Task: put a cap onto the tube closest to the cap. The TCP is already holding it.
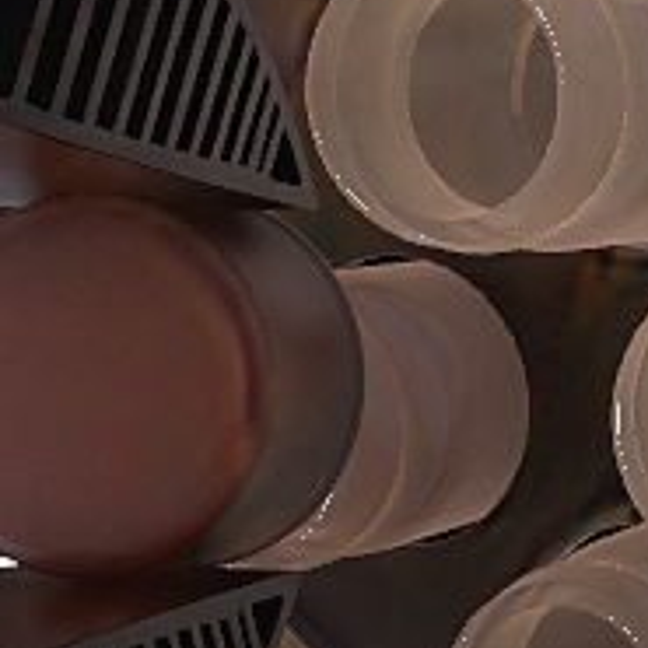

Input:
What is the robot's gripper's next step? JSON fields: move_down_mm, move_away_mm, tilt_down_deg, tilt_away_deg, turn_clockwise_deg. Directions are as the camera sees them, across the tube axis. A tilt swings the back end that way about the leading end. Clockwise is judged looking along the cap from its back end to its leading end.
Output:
{"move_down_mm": 5.6, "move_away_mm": 13.1, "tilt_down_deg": 4, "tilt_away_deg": 8, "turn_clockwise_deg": 0}
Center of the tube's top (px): x=228, y=438
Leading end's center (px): x=190, y=380
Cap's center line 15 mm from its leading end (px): x=82, y=385
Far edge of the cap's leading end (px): x=17, y=413
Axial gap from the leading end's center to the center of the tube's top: 20 mm
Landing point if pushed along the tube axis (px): x=336, y=354
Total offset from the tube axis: 14 mm
